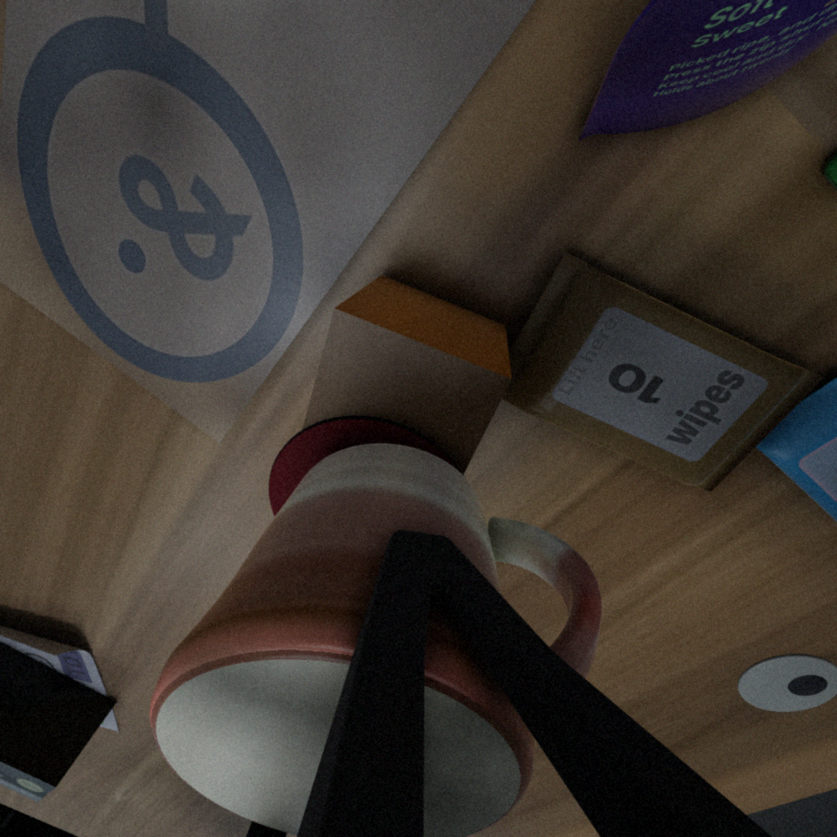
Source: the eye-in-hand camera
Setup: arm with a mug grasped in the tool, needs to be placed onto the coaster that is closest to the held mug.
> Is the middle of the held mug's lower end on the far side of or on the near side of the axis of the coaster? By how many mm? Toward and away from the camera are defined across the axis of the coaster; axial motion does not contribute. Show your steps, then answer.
Leading end at (389, 521), coaster at (368, 511)
Gap along the axis ≈ 13.5 mm
Pushed straight on, it lands at (395, 500)
Its miss has a component of 18.3 px to the near side
Scale that way ≈ 1.82 px/mm
Offset = 18.3 / 1.82 = 10.1 mm
=> near side, 10.1 mm
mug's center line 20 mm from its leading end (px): (381, 560)
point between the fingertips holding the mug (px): (357, 643)
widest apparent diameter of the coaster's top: 211 px
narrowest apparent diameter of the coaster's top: 162 px
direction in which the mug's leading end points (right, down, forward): [0.08, -0.47, 0.88]
